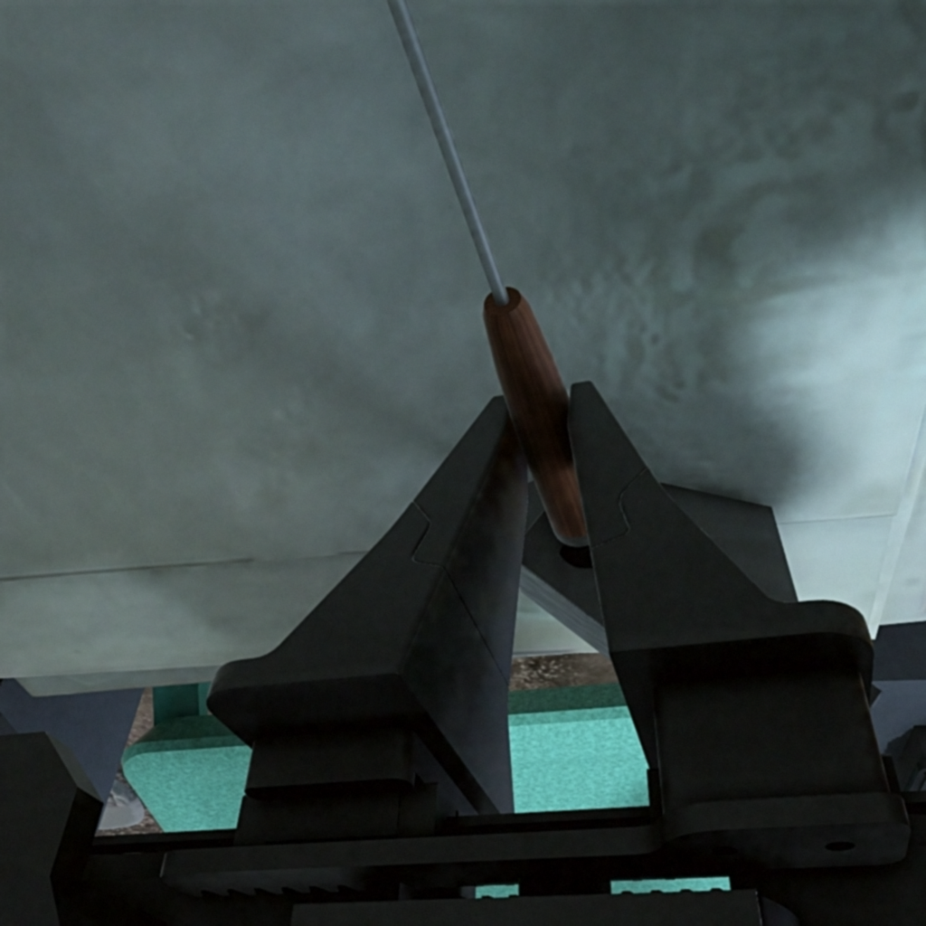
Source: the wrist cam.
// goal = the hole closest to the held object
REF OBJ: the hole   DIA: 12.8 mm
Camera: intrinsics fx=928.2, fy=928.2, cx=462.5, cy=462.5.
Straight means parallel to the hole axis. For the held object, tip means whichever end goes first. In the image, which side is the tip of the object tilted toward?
Right
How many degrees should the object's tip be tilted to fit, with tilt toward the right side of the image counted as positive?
-9°
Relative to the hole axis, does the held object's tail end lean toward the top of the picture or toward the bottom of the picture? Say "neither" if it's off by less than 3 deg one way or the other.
up
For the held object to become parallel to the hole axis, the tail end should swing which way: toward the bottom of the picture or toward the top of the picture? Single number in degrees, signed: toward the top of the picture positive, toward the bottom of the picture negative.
-16
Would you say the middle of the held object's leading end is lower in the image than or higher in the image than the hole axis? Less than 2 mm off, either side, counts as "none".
none
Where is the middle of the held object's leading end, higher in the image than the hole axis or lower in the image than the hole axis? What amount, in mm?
1.5 mm higher
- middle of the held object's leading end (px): (581, 526)
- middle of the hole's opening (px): (584, 539)
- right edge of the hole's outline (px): (614, 538)
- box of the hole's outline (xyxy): [555, 511, 614, 568]
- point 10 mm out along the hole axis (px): (584, 528)
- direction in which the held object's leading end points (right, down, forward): [0.28, 0.56, 0.78]
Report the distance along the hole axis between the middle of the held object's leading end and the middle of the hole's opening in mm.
Unclear when looking along the axis: about 0 to 11 mm. A side view would help.
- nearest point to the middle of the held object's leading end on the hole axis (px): (584, 533)
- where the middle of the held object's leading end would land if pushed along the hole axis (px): (581, 533)
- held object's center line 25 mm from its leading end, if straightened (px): (581, 494)
